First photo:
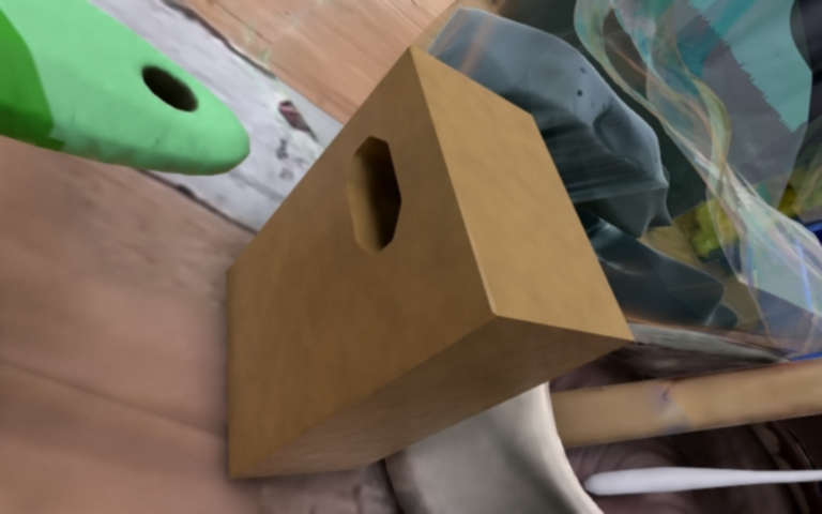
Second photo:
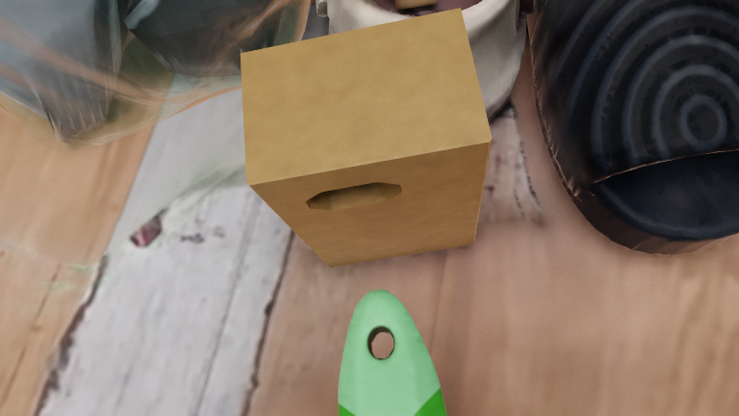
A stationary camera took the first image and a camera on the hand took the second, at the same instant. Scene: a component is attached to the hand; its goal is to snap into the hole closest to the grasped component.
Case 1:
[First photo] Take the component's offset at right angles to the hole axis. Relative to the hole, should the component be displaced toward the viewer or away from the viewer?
Away from the viewer
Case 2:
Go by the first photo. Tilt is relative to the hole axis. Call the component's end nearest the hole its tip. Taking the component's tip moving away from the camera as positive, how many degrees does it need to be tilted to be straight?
-6°
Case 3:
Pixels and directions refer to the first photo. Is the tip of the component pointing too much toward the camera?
No
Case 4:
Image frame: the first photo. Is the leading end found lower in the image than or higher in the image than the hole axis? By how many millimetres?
0.2 mm lower
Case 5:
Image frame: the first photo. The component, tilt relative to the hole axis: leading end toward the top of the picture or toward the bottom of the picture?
Down
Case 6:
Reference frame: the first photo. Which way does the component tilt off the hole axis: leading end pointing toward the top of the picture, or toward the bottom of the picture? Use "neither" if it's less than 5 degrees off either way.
Down
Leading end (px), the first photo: [244, 151]
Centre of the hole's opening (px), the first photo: [371, 192]
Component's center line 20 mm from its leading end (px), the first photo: [125, 97]
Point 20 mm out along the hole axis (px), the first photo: [289, 165]
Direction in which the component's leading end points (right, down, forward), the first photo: [0.66, 0.26, 0.71]
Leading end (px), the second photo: [376, 291]
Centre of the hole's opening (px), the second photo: [354, 197]
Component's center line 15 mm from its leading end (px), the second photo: [383, 344]
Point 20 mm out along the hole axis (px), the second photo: [361, 259]
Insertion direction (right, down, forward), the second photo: [-0.13, -0.93, 0.35]
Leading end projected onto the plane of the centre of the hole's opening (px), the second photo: [363, 191]
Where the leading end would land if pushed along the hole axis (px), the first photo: [382, 197]
